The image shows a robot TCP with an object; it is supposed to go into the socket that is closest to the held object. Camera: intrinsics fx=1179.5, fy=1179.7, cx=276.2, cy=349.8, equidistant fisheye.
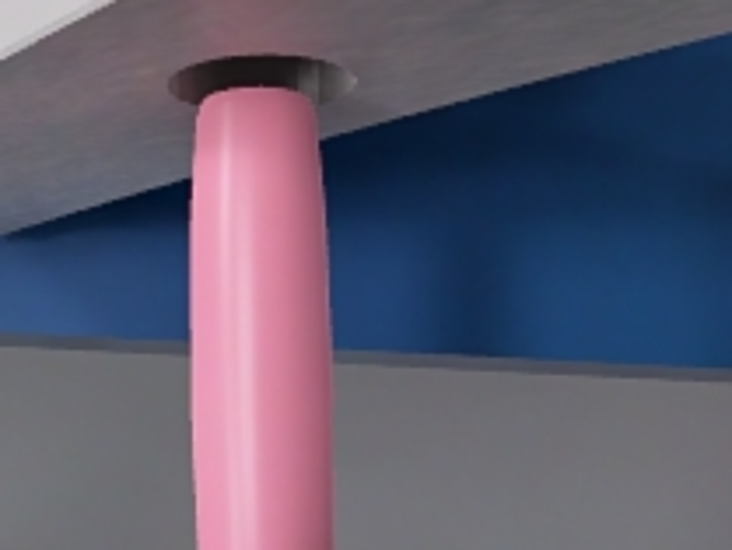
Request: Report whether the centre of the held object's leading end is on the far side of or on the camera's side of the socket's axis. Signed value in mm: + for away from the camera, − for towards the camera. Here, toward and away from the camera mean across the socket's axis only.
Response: 4.4
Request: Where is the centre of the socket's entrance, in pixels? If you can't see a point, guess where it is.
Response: (261, 85)
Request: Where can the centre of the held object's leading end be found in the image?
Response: (256, 102)
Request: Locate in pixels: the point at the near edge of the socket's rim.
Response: (260, 54)
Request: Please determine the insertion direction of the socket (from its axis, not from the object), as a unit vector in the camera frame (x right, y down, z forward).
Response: [-0.02, -1.00, 0.09]
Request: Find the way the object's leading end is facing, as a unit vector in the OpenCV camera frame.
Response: [-0.02, -1.00, 0.07]
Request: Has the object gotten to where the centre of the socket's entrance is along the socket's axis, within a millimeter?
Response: Yes
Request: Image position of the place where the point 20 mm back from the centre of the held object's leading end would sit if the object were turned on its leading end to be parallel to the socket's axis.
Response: (260, 302)
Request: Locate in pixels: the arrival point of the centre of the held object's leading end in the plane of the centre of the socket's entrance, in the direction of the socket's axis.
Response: (255, 98)
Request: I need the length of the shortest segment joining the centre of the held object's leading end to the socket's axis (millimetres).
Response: 4.4
